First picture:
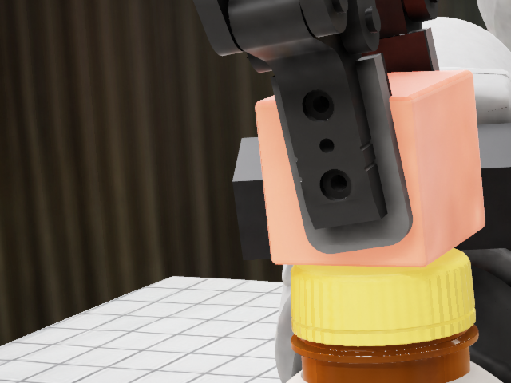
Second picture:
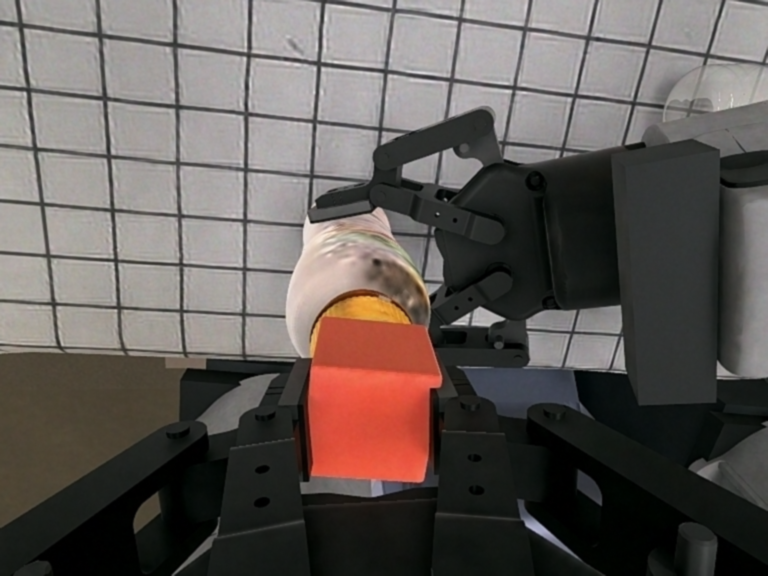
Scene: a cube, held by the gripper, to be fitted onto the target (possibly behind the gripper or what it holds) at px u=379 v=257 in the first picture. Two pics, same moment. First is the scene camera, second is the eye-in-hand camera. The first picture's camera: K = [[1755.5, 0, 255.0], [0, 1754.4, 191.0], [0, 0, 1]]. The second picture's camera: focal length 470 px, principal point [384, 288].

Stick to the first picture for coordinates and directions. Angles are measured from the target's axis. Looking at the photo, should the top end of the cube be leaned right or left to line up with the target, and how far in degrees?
Right, 2°
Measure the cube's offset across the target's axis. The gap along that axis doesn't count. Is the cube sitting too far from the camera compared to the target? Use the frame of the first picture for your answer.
Yes
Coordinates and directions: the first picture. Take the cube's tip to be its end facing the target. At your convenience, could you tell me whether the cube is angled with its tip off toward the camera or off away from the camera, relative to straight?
Away
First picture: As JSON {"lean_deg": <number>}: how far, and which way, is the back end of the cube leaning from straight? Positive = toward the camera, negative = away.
{"lean_deg": 3}
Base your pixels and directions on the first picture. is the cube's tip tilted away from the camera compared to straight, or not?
yes
